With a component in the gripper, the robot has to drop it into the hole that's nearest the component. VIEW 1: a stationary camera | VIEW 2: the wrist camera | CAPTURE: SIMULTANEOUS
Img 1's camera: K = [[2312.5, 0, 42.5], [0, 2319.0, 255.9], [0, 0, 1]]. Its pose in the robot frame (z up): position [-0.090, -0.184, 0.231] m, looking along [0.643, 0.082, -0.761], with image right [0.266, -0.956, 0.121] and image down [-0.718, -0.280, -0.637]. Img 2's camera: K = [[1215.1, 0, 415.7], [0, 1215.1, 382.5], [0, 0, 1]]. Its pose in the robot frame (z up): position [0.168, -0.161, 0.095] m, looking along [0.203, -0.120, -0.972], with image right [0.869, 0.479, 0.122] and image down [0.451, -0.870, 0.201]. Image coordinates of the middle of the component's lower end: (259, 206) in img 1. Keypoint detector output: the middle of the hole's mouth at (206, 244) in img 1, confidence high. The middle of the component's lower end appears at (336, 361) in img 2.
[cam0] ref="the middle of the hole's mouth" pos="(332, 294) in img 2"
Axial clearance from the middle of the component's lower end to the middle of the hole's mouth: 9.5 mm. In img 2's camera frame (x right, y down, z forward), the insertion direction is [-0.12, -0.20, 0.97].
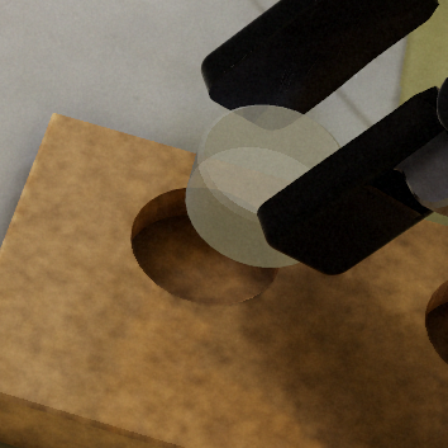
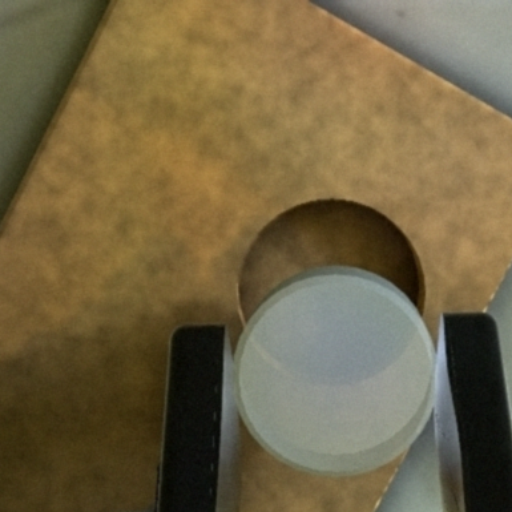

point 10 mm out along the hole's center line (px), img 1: (216, 208)
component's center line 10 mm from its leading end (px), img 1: (271, 171)
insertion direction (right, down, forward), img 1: [-0.12, 0.64, 0.76]
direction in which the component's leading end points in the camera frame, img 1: [-0.12, 0.59, 0.80]
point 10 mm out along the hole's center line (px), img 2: (336, 303)
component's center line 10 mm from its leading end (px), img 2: (336, 374)
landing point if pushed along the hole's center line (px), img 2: (332, 349)
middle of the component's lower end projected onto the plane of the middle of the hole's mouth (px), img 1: (249, 240)

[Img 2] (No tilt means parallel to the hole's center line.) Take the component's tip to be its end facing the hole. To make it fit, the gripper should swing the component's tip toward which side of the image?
Left

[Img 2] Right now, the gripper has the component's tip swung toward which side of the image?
Right

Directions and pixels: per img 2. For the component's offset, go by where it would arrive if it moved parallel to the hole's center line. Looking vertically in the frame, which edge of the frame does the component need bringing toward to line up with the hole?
The top edge

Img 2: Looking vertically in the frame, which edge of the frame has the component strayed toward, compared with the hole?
The bottom edge

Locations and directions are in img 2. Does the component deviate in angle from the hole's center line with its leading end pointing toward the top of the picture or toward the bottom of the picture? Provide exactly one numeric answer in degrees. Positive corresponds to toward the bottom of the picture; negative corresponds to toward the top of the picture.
0.6

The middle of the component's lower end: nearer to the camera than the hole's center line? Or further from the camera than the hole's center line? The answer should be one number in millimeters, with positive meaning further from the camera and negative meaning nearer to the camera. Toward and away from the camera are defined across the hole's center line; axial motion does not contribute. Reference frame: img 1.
3.9

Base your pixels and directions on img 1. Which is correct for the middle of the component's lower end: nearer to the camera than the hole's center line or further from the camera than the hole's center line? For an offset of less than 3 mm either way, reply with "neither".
further
